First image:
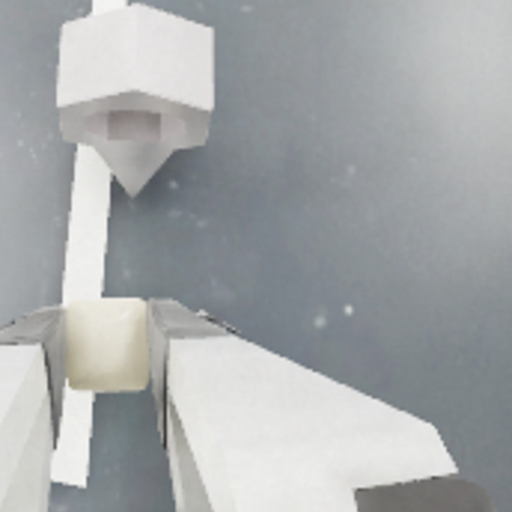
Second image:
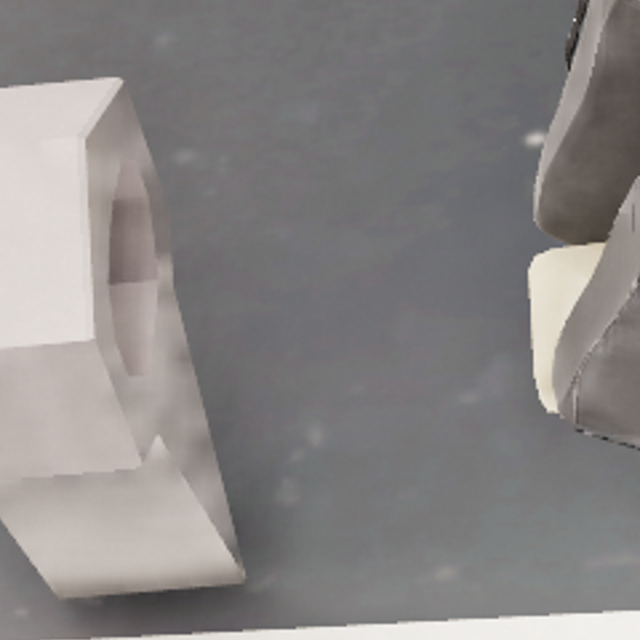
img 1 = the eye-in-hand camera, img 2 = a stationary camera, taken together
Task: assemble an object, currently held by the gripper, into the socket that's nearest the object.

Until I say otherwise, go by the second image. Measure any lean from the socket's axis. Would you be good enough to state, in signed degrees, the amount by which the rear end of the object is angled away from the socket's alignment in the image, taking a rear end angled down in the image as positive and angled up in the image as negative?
-3°
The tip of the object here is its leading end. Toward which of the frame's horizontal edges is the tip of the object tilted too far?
Toward the bottom edge
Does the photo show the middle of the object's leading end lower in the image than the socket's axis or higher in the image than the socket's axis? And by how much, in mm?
Lower, 8.3 mm
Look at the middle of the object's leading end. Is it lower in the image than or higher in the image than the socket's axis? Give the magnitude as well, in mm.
Lower, 8.3 mm
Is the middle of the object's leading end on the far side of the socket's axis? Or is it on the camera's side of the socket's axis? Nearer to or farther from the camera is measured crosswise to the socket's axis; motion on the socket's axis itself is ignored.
Far side
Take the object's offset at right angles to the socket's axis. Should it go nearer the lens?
Yes
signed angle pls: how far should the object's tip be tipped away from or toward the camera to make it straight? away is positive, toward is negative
+3°
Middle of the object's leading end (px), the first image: x=106, y=300
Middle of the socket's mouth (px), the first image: x=134, y=126
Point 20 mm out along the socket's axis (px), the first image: x=130, y=225
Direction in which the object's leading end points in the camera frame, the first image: [-0.03, -0.97, 0.25]
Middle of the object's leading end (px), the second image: x=534, y=335
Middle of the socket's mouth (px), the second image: x=133, y=270
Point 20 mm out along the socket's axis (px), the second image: x=370, y=249
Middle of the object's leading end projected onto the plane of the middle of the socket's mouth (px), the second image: x=151, y=369
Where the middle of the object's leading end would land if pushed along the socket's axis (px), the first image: x=112, y=141
